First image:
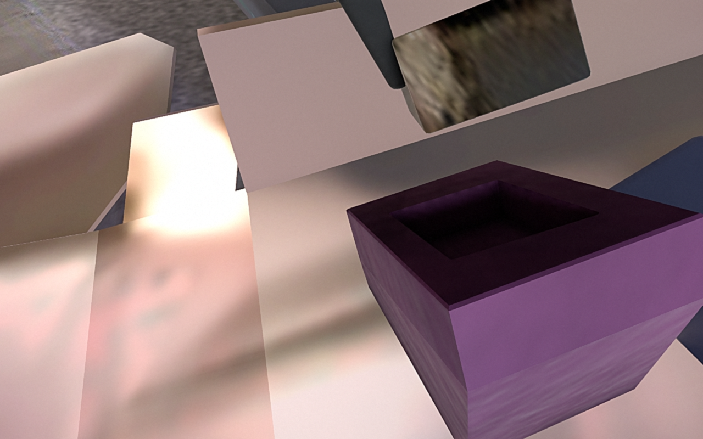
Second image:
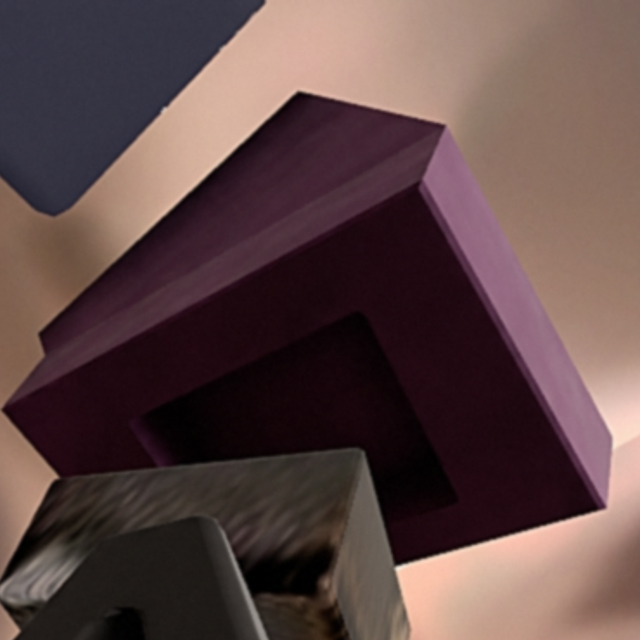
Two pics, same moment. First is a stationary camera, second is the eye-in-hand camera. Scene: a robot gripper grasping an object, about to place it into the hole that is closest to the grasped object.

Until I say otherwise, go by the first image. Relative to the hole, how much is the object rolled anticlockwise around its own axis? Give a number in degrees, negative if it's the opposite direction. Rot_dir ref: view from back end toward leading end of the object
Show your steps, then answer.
Across its leading end, its midline runs from x=417, y=124 to x=553, y=74
Matched to the hole, that would run from x=421, y=125 to x=544, y=75
So it's rolled about 16° clockwise
So: -16
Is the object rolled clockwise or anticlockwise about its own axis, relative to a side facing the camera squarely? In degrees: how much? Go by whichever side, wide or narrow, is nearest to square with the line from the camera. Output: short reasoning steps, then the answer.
Across its leading end, its midline runs from x=417, y=124 to x=553, y=74
Square to the camera, that would run from x=417, y=122 to x=556, y=75
So it's rolled about 10° anticlockwise
So: Anticlockwise, 10°
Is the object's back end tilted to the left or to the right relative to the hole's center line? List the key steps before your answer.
Leading end at x=484, y=100
20 mm back along its center line: x=458, y=13
If it were straight, that would be at x=467, y=10
The difference has a component of 9.2 px to the left
At about 4.74 px/mm, that's 9.2 / 4.74 = 1.9 mm
Its back end leans asin(1.9 / 20) = 5° that way, so its leading end points to the right
So: Left
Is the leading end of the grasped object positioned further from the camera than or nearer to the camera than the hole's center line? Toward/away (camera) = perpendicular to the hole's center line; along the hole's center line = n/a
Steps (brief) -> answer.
The first image: leading end at x=484, y=100, hole at x=479, y=213
The second image: leading end at x=235, y=549, hole at x=288, y=459
Let g be the gap along the axis, d the offset away from the first image's camera, and s the offset to the right in the first image
s ≈ 6.1 mm
In the first image it looks 25.4 mm out along the axis: 0.94 g + 0.33 d - 0.01 s = 25.4
In the second image it looks -1.5 mm across the axis (right is positive): -0.88 d - 0.47 s = -1.5
Solving: g = 27.6 mm, d = -1.6 mm
So: Nearer
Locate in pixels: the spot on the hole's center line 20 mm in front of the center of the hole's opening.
x=463, y=136
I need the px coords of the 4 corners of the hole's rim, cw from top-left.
x=388, y=213, x=494, y=178, x=600, y=212, x=456, y=264
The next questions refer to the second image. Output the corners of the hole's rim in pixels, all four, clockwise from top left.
x=115, y=425, x=358, y=309, x=477, y=497, x=234, y=571
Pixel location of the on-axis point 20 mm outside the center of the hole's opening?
x=249, y=545
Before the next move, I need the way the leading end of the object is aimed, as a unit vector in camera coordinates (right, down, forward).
[0.30, -0.74, 0.60]
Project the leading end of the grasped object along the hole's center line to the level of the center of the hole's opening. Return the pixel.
x=291, y=427
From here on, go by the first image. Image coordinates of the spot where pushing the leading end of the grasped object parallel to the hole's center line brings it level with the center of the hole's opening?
x=504, y=210
